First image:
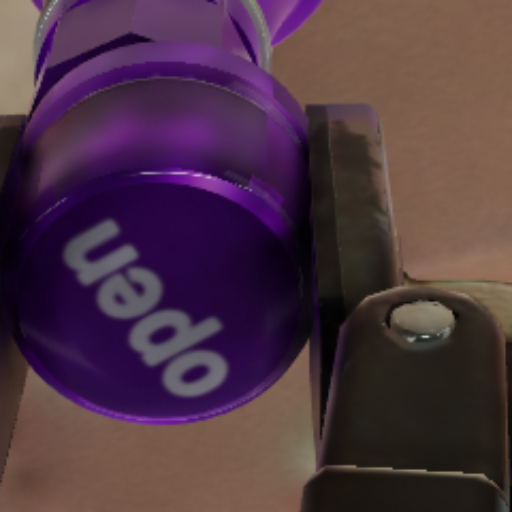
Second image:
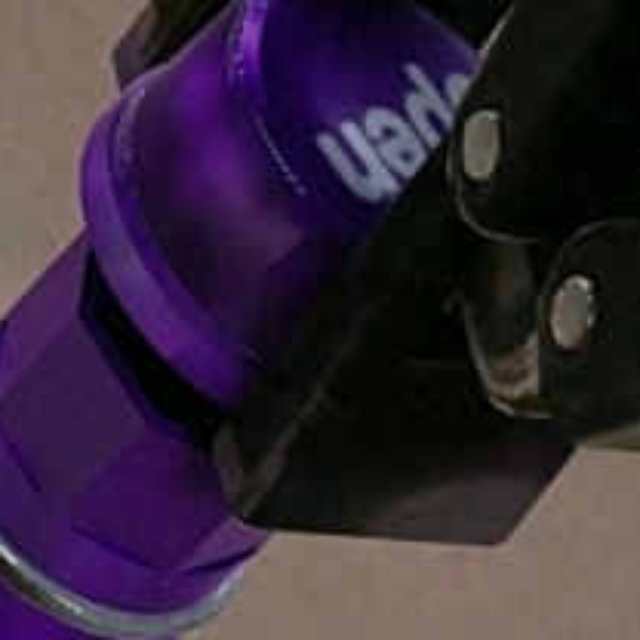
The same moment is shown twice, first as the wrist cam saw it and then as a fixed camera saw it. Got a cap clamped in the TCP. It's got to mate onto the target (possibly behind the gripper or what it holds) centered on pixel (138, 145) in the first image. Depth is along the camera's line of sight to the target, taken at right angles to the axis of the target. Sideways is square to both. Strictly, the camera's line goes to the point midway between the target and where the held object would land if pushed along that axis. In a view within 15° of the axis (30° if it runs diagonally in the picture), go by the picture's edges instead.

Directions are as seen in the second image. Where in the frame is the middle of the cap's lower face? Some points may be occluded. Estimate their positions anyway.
(250, 264)
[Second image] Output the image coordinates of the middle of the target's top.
(223, 335)
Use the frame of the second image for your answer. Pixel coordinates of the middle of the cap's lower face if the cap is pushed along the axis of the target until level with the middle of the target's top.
(220, 296)
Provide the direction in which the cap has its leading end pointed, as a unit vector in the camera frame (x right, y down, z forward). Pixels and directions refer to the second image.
[-0.60, 0.54, 0.60]
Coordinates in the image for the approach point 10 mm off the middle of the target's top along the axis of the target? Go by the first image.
(129, 204)
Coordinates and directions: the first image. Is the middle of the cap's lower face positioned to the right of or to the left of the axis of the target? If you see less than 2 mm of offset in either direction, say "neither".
Right
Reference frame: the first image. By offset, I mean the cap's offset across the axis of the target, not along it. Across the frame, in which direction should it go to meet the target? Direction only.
left
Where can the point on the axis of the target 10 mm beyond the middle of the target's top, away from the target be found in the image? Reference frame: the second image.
(298, 255)
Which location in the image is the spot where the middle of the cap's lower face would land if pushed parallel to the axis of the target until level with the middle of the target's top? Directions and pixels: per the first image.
(172, 150)
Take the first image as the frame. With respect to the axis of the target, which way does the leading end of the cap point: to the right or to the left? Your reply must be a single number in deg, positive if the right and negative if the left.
-1
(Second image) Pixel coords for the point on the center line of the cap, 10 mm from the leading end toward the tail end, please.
(337, 185)
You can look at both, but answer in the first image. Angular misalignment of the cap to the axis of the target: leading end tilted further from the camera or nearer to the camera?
Nearer
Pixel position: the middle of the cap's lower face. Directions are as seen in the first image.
(170, 173)
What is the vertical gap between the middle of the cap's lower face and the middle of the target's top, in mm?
4.0
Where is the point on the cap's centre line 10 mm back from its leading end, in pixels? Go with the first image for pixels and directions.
(164, 244)
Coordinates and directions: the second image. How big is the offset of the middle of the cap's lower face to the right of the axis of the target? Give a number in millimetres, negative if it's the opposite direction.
-2.0
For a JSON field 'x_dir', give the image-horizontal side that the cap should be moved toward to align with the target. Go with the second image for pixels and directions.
right
